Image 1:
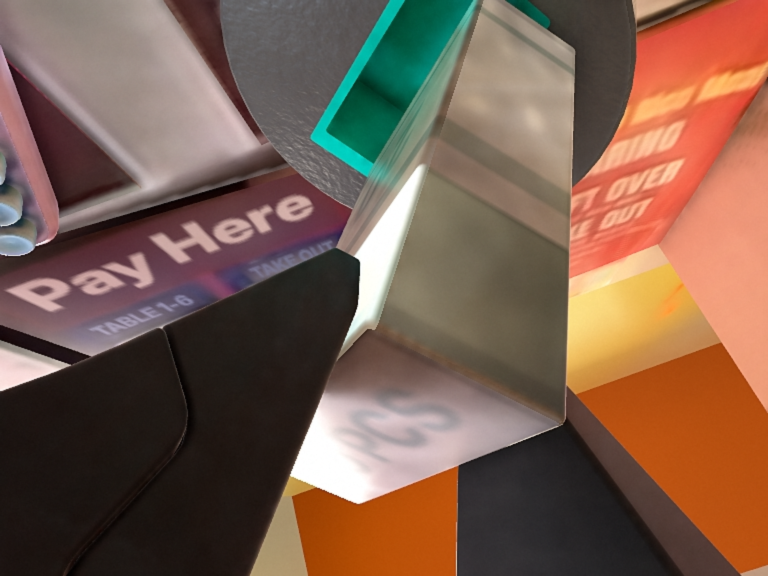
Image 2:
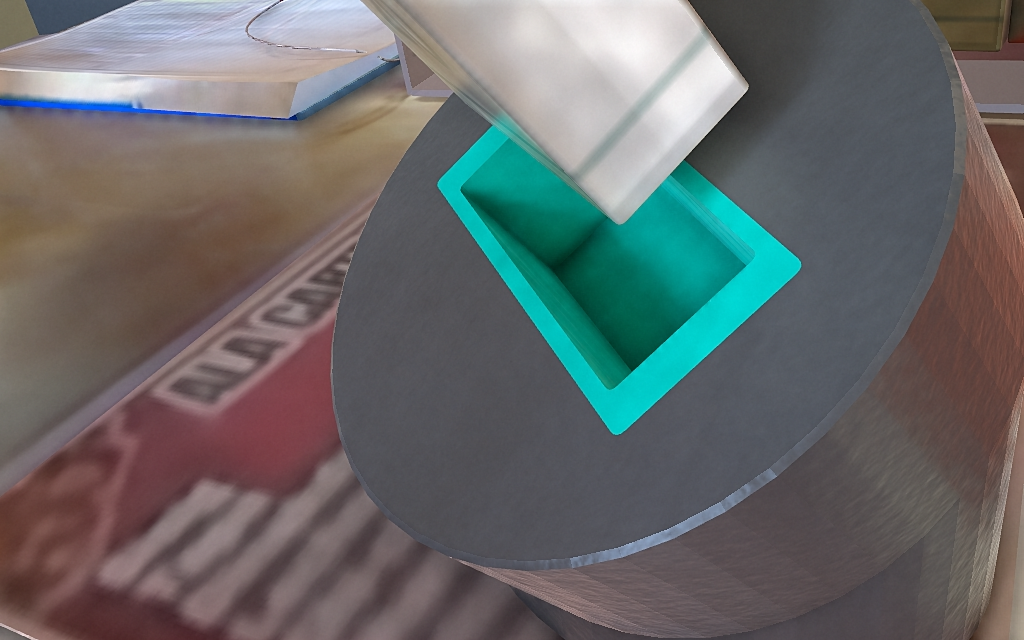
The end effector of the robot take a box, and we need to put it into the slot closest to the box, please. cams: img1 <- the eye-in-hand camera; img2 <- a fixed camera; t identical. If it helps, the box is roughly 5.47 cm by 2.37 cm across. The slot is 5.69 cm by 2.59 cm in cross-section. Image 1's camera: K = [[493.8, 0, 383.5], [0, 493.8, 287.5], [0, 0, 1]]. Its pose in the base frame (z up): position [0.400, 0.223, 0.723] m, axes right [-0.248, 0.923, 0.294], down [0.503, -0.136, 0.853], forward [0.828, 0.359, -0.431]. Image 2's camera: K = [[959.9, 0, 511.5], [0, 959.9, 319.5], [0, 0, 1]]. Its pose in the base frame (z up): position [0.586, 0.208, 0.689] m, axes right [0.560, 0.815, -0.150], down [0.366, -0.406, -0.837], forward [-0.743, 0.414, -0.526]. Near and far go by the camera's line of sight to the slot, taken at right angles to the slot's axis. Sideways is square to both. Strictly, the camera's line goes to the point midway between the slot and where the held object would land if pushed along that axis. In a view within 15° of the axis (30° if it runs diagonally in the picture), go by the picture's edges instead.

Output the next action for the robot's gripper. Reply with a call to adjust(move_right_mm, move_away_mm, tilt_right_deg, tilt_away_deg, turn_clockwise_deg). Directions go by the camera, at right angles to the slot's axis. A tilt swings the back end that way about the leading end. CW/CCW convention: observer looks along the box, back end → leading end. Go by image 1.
adjust(-14.1, 4.8, -1, 4, 5)
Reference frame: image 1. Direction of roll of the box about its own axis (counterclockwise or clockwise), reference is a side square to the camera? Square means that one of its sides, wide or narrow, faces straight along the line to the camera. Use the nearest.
clockwise
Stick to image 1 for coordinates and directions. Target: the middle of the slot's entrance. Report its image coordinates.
[409, 90]
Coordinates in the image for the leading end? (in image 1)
[458, 118]
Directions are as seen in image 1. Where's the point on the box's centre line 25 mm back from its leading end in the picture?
[439, 180]
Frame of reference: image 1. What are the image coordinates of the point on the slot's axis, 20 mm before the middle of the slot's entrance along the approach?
[387, 136]
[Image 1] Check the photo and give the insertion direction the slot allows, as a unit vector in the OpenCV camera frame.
[0.29, -0.78, 0.56]
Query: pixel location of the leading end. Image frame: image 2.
[585, 95]
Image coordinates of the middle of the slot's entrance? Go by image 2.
[584, 216]
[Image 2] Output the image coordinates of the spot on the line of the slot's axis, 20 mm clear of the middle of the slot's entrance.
[505, 138]
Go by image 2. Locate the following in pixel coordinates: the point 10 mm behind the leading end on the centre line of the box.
[545, 50]
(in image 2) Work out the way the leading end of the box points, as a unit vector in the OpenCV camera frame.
[0.62, 0.50, 0.61]
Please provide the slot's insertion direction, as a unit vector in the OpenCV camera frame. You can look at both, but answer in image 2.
[0.59, 0.46, 0.67]
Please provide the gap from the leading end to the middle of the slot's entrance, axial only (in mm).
9.5
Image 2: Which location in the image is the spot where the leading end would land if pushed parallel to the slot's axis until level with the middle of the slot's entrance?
[618, 133]
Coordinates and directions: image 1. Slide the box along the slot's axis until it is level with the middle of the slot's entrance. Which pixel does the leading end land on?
[465, 96]
